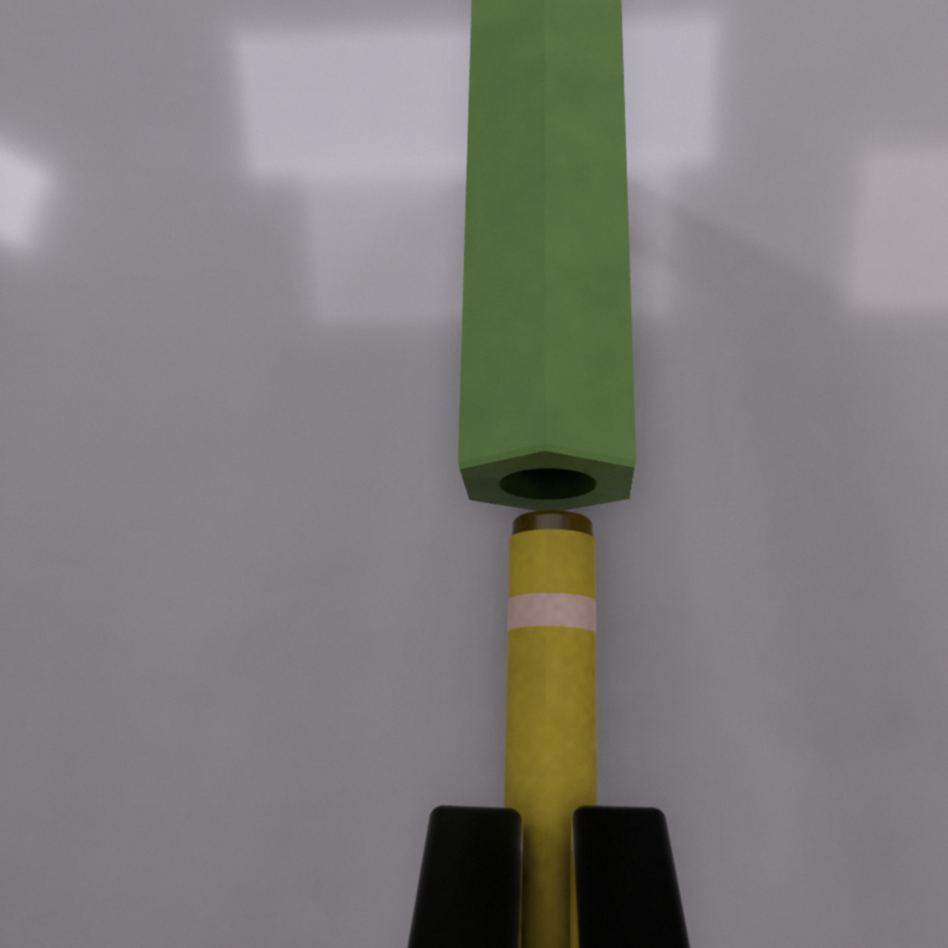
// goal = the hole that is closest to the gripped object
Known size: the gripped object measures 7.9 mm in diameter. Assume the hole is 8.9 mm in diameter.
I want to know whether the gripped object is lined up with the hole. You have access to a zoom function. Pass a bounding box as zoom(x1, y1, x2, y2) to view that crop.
zoom(250, 358, 840, 948)
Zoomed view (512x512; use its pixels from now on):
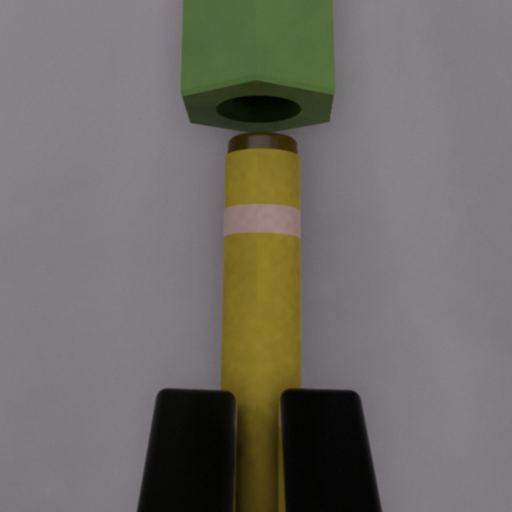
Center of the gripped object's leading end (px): [262, 140]
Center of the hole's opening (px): [258, 109]
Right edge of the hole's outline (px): [301, 109]
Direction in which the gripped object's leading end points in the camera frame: [0.03, -0.95, 0.31]
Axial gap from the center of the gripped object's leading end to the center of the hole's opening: 3 mm
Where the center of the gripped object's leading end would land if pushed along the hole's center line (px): [262, 116]
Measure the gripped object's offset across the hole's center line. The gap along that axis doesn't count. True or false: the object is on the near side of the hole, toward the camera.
False
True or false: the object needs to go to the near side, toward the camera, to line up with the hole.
True
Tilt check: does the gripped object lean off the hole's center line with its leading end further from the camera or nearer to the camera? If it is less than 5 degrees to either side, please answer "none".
none
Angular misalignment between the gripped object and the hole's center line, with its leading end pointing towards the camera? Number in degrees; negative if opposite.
1.4
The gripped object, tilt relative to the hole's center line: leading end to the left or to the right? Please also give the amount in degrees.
Right, 0.5 degrees
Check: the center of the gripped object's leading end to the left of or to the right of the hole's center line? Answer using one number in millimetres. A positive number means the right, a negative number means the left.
0
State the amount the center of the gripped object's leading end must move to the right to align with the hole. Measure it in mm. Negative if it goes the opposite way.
0
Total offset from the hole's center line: 2 mm
